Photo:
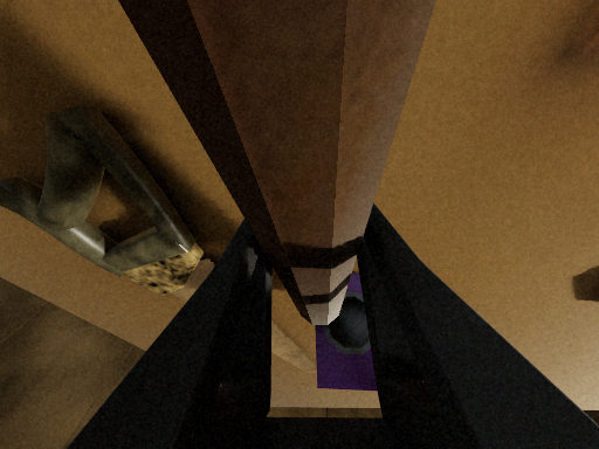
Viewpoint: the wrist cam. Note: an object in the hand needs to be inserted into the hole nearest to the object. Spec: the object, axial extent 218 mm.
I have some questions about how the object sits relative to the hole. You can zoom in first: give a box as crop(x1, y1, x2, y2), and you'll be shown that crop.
crop(250, 230, 430, 410)
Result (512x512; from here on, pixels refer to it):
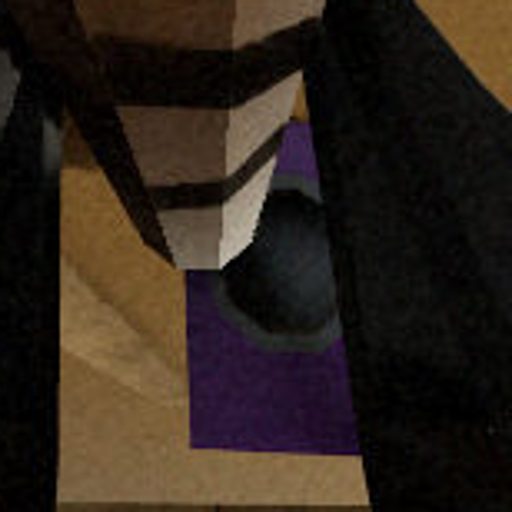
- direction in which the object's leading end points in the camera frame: [0.11, 0.57, 0.82]
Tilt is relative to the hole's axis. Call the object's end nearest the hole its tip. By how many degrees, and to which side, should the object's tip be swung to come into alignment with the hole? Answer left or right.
3.6 degrees, right
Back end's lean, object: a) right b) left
a
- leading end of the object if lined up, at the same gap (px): (284, 257)
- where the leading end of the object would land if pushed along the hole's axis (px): (196, 204)
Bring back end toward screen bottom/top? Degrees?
Toward screen bottom, 7.4°
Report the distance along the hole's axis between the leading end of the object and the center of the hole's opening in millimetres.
Can't tell exactly from nearly end-on: roughly 0 to 8 mm. A look from the side would help.
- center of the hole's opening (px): (283, 257)
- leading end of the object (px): (195, 203)
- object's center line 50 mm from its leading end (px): (188, 147)
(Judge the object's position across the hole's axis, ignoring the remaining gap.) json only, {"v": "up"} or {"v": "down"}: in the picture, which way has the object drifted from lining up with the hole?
{"v": "up"}
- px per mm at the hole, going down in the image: 4.1
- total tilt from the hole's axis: 8.2°
